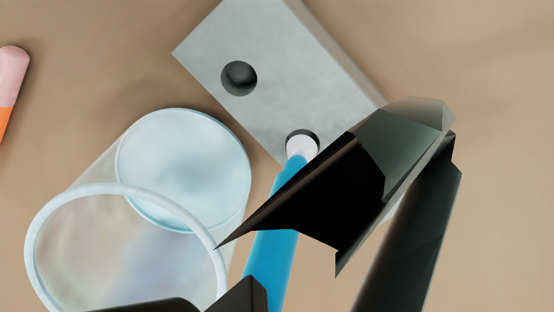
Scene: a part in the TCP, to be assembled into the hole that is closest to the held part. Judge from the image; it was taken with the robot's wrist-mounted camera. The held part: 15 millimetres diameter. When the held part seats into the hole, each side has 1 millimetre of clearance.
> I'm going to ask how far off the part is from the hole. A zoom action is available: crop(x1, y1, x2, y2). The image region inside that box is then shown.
crop(240, 100, 340, 200)
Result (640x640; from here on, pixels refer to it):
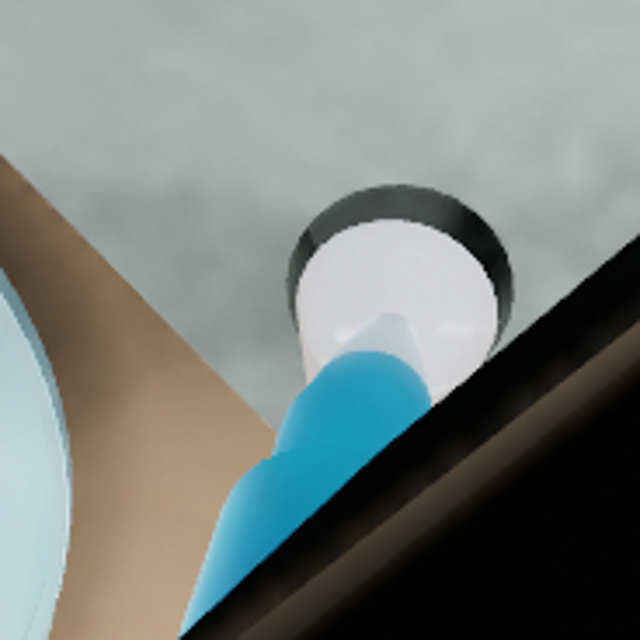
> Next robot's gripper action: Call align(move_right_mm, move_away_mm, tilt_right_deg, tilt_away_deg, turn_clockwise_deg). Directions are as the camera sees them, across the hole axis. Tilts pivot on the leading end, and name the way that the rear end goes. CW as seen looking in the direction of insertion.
align(-0.1, 0.3, 4, -4, 0)
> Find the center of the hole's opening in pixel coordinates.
[399, 289]
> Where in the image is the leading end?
[400, 299]
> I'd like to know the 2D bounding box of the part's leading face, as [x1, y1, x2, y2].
[307, 214, 493, 381]
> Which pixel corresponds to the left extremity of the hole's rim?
[286, 275]
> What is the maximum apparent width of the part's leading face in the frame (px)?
188
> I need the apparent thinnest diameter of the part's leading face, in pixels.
164
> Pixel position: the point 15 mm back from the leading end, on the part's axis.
[372, 396]
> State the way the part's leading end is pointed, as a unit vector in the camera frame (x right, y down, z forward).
[0.17, -0.48, 0.86]
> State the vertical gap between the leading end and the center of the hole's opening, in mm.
2.2
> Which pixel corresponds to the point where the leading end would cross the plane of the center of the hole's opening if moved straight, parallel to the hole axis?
[401, 286]
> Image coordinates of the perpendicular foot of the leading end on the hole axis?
[398, 302]
